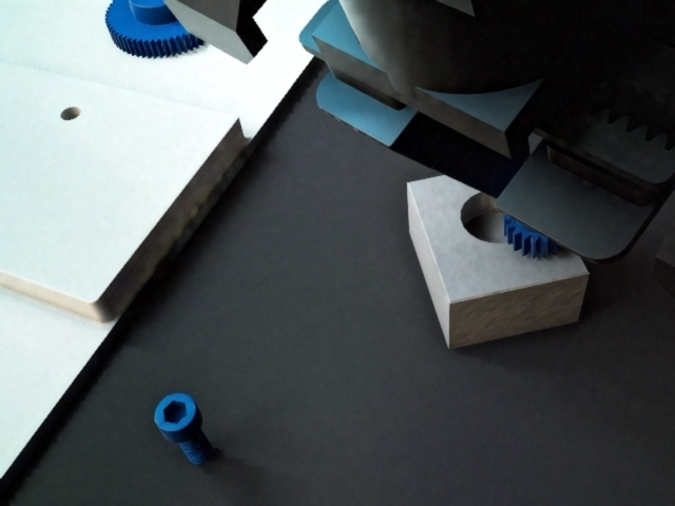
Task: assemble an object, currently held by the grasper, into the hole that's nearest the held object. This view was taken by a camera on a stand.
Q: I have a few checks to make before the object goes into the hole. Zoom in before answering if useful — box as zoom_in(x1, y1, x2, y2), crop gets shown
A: zoom_in(420, 120, 660, 360)
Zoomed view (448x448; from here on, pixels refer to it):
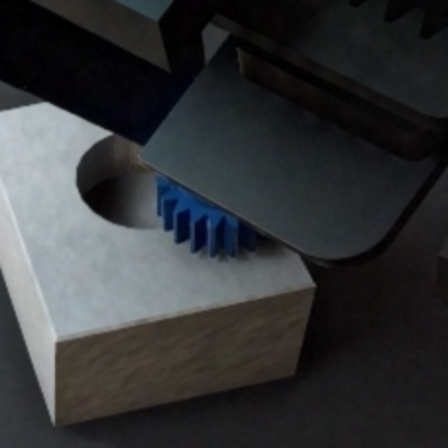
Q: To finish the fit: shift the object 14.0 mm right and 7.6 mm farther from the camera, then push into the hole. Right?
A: Not yet. That move goes the wrong way. Tilt the object's upper end 4.4° right and 9.2° farther from the camera, pivoting on its bottom. Move the object 14.0 mm left and 7.6 mm farther from the camera. Then guide it straight in.
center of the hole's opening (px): (143, 177)
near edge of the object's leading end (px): (216, 258)
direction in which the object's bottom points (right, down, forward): [0.22, 0.51, 0.83]
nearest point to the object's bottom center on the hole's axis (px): (145, 164)
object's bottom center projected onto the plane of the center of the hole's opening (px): (219, 217)
